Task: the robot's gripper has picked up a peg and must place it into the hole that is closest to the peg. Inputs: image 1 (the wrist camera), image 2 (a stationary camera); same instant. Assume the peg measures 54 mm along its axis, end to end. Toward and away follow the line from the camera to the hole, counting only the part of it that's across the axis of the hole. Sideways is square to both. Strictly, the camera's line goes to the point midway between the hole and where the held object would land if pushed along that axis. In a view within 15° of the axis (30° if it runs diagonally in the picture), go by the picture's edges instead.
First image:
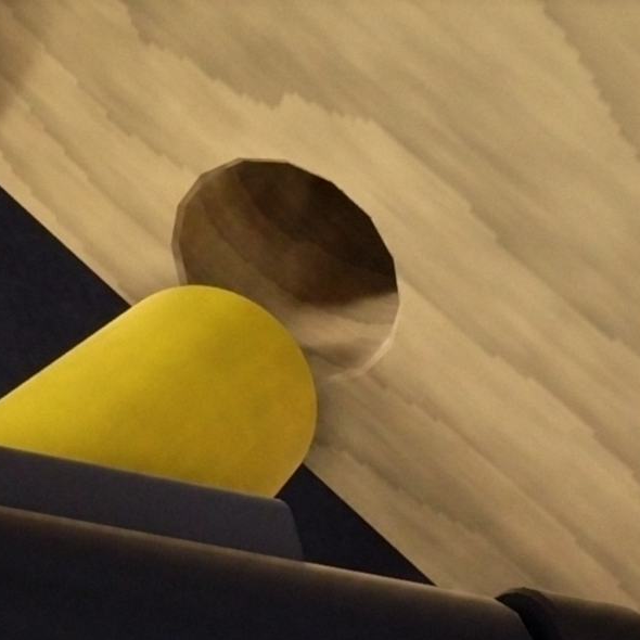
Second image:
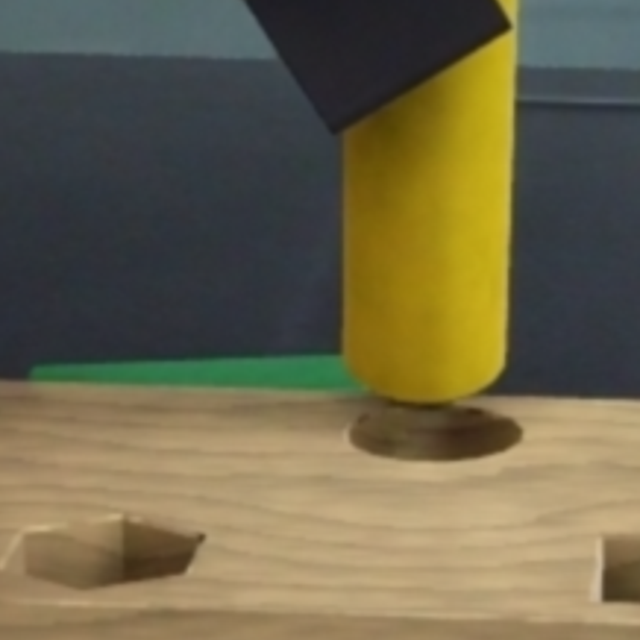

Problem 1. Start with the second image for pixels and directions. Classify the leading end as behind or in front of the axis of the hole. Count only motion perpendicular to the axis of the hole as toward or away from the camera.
behind

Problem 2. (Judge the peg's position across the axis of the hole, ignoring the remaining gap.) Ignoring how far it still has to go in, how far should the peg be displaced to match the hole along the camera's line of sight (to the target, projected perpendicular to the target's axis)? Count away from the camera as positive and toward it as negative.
-8.6 mm

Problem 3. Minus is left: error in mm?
-0.9 mm

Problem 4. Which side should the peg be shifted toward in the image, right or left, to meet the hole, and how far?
Right, 0.9 mm

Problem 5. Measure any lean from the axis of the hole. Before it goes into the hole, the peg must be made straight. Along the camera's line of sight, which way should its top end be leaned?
Away from the camera

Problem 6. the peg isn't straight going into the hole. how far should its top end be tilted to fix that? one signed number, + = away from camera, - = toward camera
+16.9°

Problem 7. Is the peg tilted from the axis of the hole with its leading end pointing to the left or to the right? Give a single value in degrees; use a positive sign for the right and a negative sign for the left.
-0.8
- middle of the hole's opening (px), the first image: (283, 275)
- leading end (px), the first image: (211, 391)
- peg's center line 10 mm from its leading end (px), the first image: (154, 444)
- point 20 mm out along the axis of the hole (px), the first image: (125, 442)
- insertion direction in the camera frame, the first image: [0.51, -0.53, 0.68]
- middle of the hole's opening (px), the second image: (433, 433)
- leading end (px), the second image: (423, 363)
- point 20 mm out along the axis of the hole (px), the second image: (433, 229)
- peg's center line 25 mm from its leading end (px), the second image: (428, 140)
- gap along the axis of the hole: 4.2 mm
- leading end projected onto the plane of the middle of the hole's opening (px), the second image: (423, 404)
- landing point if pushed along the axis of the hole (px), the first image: (239, 360)

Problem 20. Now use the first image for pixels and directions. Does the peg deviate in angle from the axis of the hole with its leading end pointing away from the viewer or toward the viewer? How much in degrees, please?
away, 16.7°
